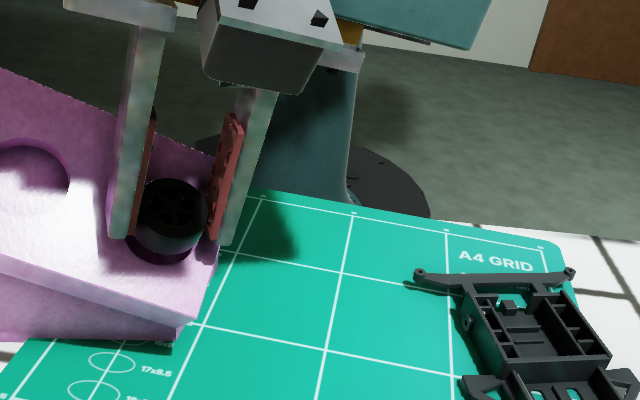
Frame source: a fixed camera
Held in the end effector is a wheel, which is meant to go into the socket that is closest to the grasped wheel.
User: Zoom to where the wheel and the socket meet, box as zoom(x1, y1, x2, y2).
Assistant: zoom(90, 160, 230, 300)
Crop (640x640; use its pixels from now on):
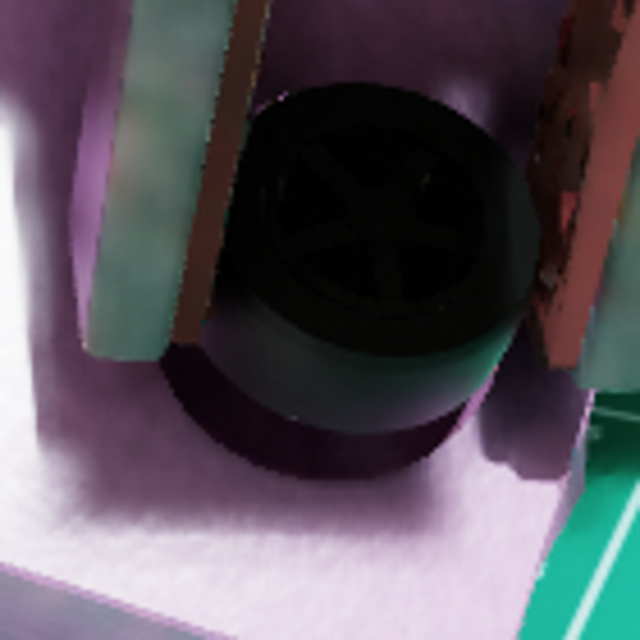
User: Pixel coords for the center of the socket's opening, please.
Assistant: (331, 307)
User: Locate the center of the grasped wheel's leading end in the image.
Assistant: (345, 294)
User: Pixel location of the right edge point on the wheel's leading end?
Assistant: (507, 313)
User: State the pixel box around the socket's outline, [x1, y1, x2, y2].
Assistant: [148, 139, 504, 481]
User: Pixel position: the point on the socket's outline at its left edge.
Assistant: (148, 286)
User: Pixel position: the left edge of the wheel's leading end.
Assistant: (175, 274)
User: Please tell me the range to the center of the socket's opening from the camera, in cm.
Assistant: 21.4 cm
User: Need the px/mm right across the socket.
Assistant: 13.5
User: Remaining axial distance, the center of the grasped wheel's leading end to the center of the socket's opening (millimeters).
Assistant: 3.7 mm
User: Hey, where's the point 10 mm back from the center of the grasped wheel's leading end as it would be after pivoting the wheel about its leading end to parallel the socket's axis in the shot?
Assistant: (376, 260)
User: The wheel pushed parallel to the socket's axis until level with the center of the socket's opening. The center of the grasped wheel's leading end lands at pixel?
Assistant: (335, 306)
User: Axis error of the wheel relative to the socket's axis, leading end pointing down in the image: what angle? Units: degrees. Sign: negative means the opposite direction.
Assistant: 16
